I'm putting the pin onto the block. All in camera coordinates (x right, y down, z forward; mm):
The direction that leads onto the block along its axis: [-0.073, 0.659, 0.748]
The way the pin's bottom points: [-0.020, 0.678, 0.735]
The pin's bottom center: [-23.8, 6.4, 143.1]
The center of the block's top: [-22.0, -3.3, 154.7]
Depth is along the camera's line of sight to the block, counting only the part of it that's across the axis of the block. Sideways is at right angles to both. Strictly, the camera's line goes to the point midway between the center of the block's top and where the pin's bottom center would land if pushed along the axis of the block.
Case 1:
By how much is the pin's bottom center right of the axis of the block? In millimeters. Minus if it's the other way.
-4.2

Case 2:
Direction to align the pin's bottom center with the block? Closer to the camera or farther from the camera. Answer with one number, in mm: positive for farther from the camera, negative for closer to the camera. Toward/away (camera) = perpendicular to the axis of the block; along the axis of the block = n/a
14.6

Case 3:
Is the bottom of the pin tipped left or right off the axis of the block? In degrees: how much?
Right, 3°

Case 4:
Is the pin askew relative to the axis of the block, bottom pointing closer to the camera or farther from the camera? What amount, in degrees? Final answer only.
Closer, 2°
